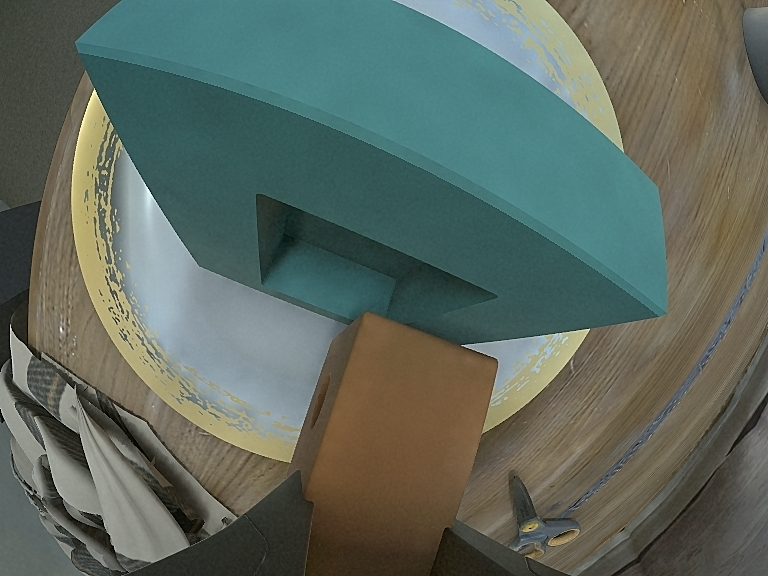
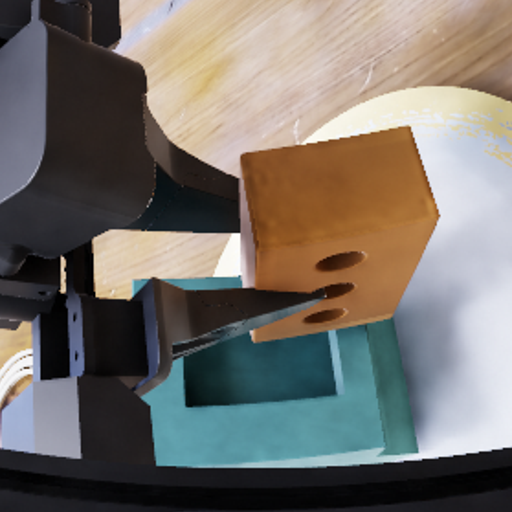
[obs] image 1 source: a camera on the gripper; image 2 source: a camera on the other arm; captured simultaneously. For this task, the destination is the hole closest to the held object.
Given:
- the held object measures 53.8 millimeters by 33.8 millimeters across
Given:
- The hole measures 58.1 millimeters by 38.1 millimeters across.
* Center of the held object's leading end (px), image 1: (399, 347)
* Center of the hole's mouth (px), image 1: (342, 289)
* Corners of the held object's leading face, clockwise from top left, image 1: (332, 339), (366, 307), (501, 357), (417, 369)
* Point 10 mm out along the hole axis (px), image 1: (327, 333)
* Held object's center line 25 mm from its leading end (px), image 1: (373, 431)
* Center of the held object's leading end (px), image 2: (315, 294)
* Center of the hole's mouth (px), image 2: (261, 357)
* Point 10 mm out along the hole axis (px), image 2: (263, 350)
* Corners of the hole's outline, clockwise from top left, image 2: (181, 318), (332, 307), (345, 394), (184, 407)
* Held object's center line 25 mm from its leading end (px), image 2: (320, 272)
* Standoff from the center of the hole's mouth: 4.1 mm
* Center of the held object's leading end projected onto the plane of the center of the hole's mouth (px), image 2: (313, 297)
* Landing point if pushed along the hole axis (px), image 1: (403, 334)

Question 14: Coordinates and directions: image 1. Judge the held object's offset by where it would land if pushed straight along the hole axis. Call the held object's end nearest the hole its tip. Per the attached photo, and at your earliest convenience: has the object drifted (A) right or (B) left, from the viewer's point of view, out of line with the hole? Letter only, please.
A

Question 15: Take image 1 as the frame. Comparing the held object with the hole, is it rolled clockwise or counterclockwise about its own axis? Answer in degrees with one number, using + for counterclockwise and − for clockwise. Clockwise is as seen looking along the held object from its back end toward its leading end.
4

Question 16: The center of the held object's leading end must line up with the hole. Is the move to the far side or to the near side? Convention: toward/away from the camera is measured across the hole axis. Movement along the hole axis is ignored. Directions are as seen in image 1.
Near side

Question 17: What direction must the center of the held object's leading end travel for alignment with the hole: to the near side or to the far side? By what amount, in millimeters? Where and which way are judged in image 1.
27.9 mm to the near side

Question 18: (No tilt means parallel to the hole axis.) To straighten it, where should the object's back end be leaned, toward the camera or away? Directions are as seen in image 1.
It should be leaned away from the camera.

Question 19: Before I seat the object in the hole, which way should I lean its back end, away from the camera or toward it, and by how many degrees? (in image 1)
Away from the camera, by 3 degrees.
